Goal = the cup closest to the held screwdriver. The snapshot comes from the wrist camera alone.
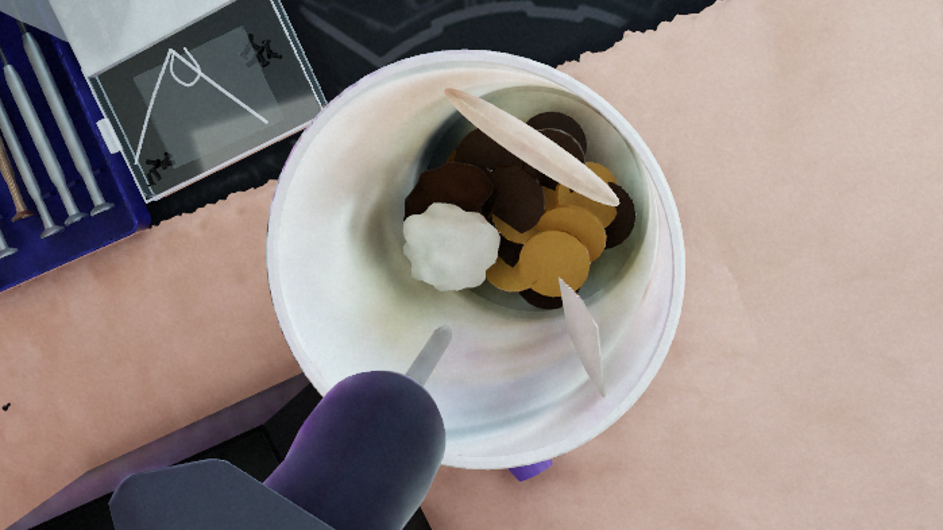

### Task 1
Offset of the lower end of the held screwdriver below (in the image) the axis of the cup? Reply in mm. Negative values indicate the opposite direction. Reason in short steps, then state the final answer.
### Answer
Leading end at (449, 325), cup at (465, 267)
Gap along the axis ≈ 11.7 mm
Pushed straight in, it lands at (460, 312)
Its miss has a component of 44.8 px down in the image
Scale that way ≈ 4.43 px/mm
Offset = 44.8 / 4.43 = 10.1 mm
So: +10.1

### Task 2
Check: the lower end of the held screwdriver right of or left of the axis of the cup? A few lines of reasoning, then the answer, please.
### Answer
Leading end at (449, 325), cup at (465, 267)
Gap along the axis ≈ 11.7 mm
Pushed straight in, it lands at (460, 312)
Its miss has a component of 4.6 px left
Scale that way ≈ 4.46 px/mm
Offset = 4.6 / 4.46 = 1.0 mm
So: left

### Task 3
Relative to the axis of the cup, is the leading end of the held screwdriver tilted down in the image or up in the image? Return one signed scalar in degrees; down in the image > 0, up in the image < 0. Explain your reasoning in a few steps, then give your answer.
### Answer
Leading end at (449, 325)
50 mm back along its center line: (393, 414)
If it were straight, that would be at (382, 403)
The difference has a component of 9.8 px down in the image
At about 5.78 px/mm, that's 9.8 / 5.78 = 1.7 mm
Its tail end leans asin(1.7 / 50) = 2° that way, so its leading end points up in the image
So: -2

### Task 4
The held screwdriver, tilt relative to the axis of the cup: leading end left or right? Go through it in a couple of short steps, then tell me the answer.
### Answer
Leading end at (449, 325)
50 mm back along its center line: (393, 414)
If it were straight, that would be at (382, 403)
The difference has a component of 11.7 px right
At about 5.86 px/mm, that's 11.7 / 5.86 = 2.0 mm
Its tail end leans asin(2.0 / 50) = 2° that way, so its leading end points left
So: left

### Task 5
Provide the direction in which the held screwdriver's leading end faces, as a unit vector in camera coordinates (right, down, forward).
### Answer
[0.18, -0.21, 0.96]

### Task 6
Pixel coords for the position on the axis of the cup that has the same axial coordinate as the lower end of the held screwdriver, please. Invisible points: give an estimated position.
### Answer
(454, 279)
